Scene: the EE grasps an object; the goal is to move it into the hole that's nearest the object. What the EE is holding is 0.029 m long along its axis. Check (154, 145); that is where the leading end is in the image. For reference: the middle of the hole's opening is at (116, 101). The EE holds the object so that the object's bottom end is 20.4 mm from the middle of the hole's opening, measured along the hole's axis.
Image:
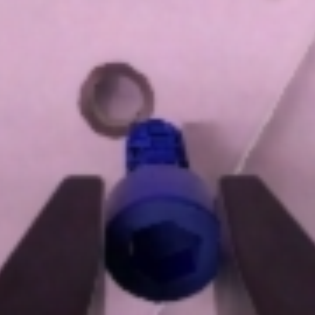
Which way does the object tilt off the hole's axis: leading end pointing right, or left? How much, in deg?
1° left
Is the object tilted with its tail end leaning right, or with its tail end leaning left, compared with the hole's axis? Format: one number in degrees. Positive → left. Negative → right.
-1
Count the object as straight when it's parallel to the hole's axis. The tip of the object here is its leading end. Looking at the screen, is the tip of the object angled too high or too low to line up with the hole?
Too high
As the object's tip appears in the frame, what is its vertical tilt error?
Tip tilted up
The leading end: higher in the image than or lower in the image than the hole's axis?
Lower
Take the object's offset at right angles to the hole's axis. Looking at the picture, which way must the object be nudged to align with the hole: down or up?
Up
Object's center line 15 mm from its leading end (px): (157, 193)
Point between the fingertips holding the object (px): (148, 209)
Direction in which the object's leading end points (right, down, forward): [-0.02, -0.41, 0.91]
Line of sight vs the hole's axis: 7°
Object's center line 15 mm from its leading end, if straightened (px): (156, 166)
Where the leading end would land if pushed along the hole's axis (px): (153, 124)
